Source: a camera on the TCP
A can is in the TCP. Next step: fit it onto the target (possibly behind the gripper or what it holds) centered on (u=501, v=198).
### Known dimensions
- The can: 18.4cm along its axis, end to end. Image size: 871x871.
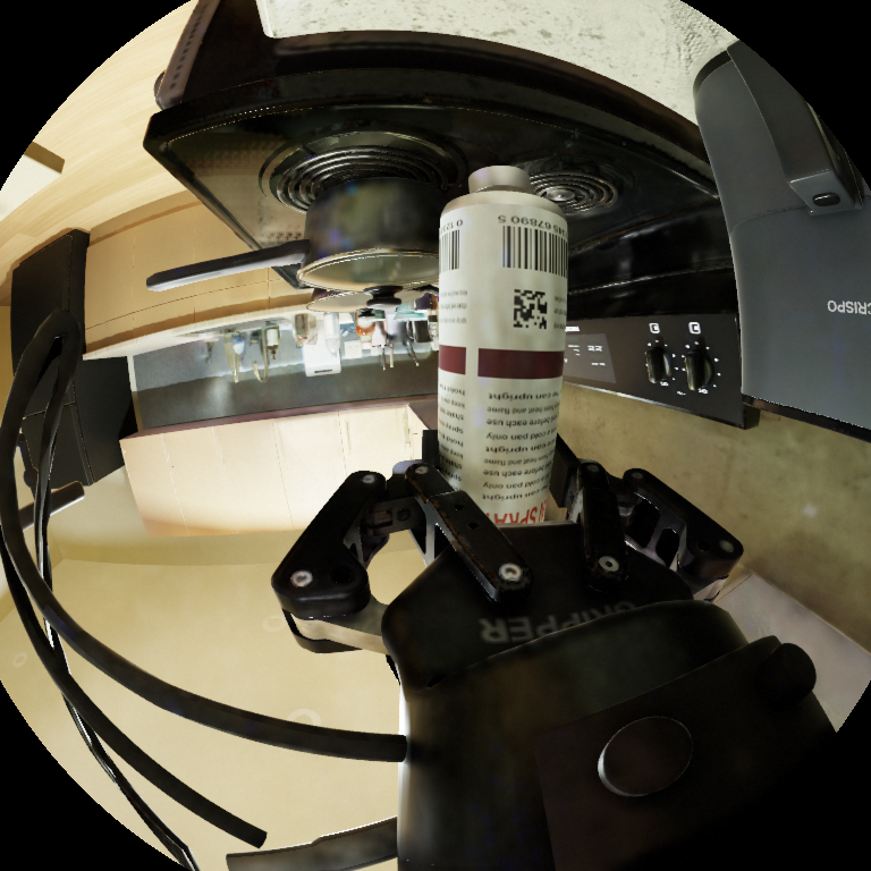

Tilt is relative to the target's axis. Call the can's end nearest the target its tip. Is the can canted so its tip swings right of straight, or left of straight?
Right

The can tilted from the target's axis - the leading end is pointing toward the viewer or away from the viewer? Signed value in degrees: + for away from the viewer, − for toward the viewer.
-3

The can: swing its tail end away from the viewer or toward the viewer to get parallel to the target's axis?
Toward

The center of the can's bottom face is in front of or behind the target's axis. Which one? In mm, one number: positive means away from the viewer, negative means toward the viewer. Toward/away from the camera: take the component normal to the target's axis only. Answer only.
2

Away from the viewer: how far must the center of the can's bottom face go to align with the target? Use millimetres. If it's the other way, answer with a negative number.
-2
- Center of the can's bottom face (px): (503, 210)
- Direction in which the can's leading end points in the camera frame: [0.01, -0.95, -0.32]
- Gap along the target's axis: 5 mm
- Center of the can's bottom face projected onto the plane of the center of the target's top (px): (502, 199)
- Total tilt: 6 deg
